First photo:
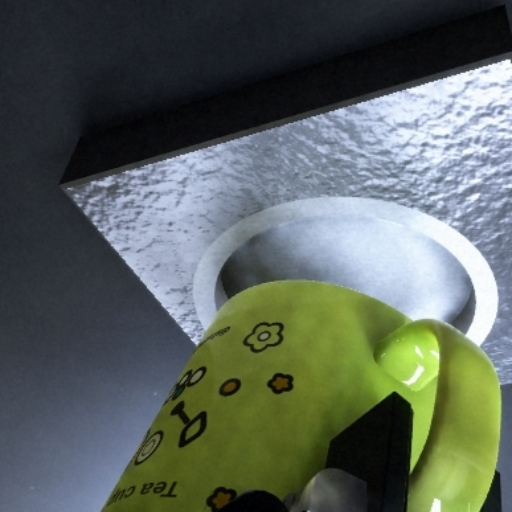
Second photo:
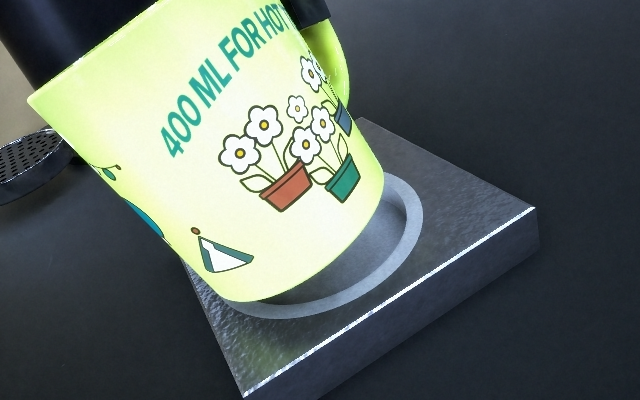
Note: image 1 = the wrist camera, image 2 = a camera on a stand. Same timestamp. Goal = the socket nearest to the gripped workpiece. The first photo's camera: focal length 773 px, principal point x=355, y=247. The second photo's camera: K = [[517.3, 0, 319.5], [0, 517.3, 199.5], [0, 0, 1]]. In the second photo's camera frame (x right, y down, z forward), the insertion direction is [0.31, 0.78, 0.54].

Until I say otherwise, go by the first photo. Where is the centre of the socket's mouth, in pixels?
x=344, y=309
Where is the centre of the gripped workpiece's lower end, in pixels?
x=332, y=373
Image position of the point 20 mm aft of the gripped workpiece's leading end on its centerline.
x=313, y=423
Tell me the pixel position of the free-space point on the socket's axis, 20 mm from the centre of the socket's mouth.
x=342, y=359
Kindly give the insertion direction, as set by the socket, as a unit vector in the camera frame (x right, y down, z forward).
[0.03, -0.72, 0.70]
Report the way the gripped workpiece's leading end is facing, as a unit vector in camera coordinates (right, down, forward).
[0.26, -0.64, 0.72]
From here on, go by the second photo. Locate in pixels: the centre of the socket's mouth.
x=313, y=232
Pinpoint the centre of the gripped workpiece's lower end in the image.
x=295, y=222
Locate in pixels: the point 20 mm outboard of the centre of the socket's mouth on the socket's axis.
x=298, y=197
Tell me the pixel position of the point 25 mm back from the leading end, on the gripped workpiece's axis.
x=259, y=177
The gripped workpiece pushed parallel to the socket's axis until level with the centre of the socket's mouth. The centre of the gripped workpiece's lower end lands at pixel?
x=308, y=252
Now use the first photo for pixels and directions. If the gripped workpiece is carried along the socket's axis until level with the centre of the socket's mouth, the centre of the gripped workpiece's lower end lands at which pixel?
x=334, y=332
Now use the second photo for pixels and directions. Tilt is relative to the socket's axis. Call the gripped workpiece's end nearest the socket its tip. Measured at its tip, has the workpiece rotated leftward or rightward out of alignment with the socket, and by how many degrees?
Rightward, 13°
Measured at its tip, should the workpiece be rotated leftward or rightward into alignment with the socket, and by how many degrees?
Leftward, 13°
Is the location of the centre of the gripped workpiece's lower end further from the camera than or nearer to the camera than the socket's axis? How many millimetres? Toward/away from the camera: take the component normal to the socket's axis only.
11.8 mm nearer
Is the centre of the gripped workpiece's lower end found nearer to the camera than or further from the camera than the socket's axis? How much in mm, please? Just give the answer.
11.8 mm nearer
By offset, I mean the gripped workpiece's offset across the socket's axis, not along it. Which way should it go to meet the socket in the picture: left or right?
Right
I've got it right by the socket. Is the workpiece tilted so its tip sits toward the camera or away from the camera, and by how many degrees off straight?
Tip toward the camera, 6°
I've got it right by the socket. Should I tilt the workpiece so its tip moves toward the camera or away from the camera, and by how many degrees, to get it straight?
Tip away from the camera, 6°
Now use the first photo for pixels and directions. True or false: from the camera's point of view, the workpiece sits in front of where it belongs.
False
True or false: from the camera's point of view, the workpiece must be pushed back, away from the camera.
False
